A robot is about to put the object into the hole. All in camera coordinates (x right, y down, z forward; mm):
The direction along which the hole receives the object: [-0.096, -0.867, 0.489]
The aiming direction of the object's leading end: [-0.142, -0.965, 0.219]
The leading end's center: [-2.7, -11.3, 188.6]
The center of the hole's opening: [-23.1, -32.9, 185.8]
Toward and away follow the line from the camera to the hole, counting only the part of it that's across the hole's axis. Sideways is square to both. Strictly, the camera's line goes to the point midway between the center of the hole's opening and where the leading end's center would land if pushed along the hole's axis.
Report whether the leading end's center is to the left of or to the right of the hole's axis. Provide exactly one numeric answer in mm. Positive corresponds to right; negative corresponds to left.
18.8
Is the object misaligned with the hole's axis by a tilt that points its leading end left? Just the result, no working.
yes
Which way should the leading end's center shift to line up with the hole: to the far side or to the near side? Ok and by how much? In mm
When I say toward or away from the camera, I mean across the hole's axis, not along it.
12.8 mm to the near side
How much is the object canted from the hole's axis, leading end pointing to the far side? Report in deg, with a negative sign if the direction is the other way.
-16.4
